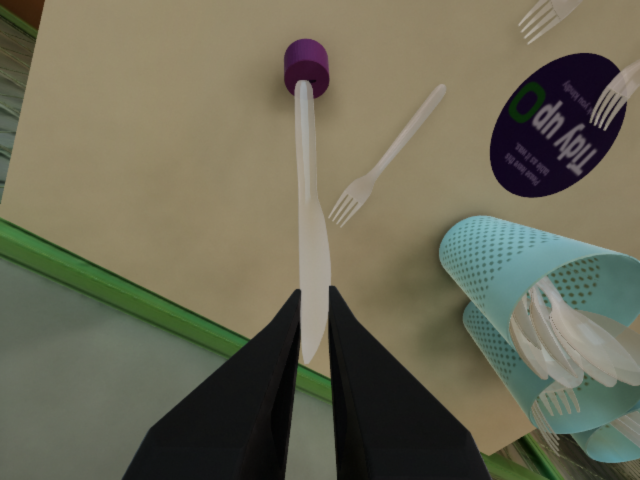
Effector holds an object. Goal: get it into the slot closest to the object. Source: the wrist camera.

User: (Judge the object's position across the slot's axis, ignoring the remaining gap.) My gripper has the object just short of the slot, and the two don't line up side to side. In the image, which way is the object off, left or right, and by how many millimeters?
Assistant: Left, 3 mm
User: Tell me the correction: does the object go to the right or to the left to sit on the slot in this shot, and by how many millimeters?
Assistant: To the right, 3 millimeters
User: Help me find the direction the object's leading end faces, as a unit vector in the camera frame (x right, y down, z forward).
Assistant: [-0.06, -0.95, 0.30]
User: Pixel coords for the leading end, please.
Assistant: (303, 80)
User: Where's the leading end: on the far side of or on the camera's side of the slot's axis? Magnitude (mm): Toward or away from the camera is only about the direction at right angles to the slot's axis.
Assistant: 6 mm to the camera's side
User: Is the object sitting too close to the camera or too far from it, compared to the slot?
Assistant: Too close
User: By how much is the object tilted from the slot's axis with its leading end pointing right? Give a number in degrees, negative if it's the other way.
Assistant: -1
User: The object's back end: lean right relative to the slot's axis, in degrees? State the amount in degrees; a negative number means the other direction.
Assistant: +1
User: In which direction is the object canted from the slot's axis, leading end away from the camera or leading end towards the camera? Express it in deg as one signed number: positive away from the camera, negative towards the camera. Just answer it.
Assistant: +6
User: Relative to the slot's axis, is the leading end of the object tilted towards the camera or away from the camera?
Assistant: away
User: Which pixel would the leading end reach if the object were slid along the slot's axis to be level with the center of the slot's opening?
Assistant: (302, 74)
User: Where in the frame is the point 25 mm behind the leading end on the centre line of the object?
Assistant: (304, 109)
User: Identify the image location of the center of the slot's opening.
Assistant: (307, 81)
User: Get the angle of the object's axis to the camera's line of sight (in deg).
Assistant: 37
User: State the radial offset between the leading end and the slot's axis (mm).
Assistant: 6
